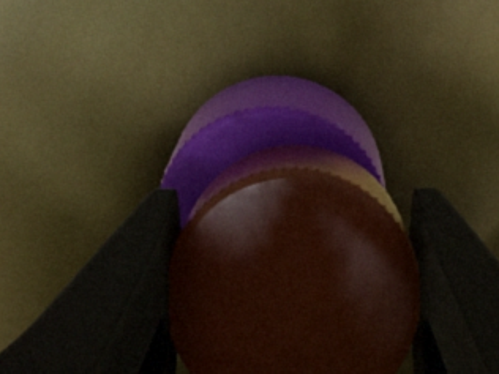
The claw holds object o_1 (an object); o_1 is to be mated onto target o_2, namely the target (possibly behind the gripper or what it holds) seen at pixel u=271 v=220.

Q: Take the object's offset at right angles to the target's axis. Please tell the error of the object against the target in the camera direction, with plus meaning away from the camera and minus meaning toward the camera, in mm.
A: +3.3 mm
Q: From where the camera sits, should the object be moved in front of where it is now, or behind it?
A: in front
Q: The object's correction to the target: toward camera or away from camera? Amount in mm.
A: Toward camera, 3.3 mm.
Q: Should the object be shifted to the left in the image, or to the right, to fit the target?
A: It should be shifted to the left.
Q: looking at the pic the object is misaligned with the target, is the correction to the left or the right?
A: to the left
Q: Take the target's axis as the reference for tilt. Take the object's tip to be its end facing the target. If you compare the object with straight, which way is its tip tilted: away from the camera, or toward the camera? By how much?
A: Away from the camera, 10 degrees
